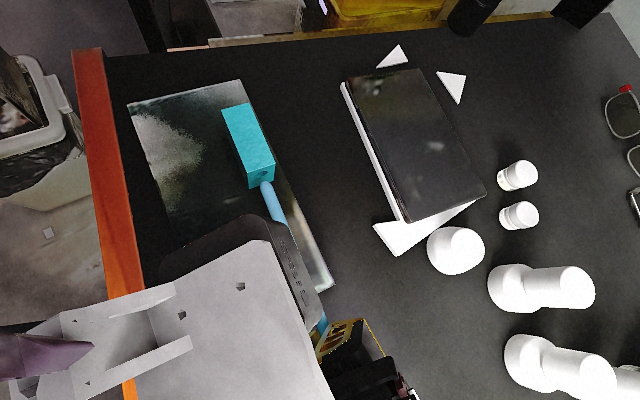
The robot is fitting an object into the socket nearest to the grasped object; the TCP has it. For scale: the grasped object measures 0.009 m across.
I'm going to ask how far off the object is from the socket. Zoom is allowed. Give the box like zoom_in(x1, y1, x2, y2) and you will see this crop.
zoom_in(200, 140, 300, 240)
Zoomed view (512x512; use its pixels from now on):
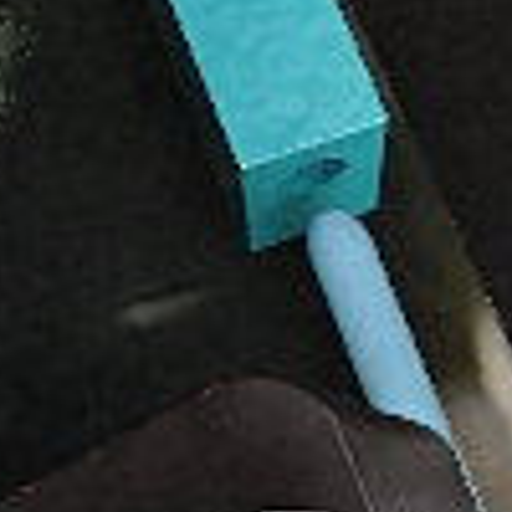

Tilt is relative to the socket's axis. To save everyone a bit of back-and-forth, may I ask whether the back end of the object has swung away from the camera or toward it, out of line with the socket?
Toward

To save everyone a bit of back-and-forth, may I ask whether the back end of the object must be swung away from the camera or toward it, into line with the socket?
Away

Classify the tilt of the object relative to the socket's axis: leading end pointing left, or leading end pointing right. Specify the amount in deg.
1 deg right

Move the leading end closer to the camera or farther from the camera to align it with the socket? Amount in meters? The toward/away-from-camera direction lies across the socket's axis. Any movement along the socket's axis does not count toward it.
0.0023 m closer
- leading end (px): [329, 222]
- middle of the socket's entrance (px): [311, 176]
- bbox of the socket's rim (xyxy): [276, 158, 346, 194]
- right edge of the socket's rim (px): [346, 162]
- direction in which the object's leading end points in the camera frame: [-0.40, -0.86, 0.31]
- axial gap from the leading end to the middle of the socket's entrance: 0.0066 m
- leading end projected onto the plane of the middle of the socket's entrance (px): [312, 181]
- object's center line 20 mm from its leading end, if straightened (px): [382, 348]
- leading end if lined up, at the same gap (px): [329, 217]
